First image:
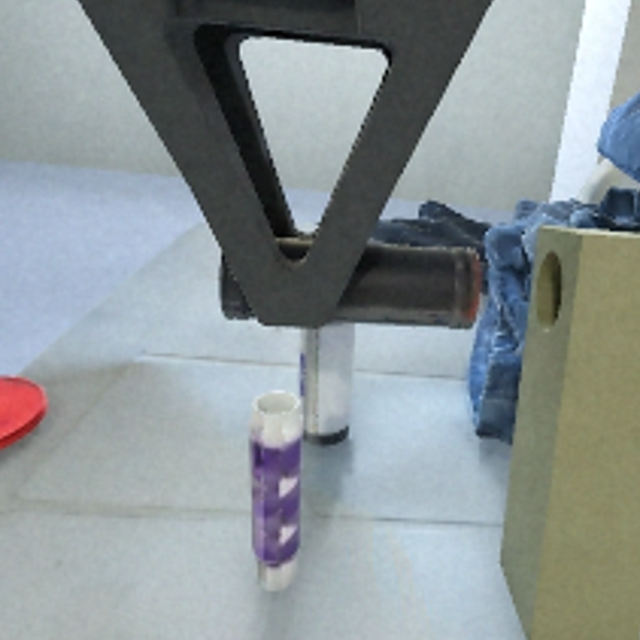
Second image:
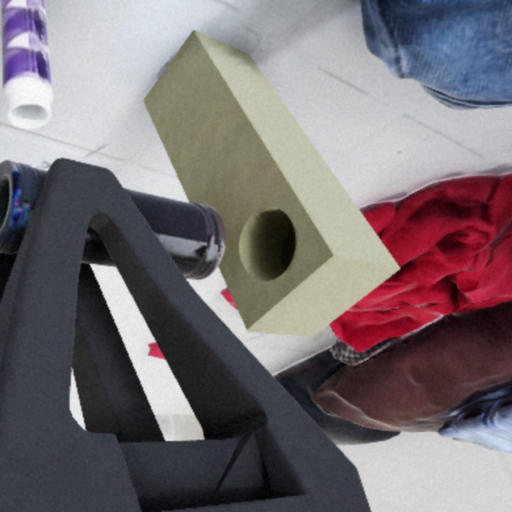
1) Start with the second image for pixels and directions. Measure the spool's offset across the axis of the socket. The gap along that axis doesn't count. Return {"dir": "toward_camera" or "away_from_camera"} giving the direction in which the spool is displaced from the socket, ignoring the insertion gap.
{"dir": "away_from_camera"}

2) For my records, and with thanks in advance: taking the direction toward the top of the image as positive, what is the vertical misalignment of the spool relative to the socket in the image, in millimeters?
-3.0 mm

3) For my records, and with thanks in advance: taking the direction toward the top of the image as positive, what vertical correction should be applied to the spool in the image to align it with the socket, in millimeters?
+3.0 mm
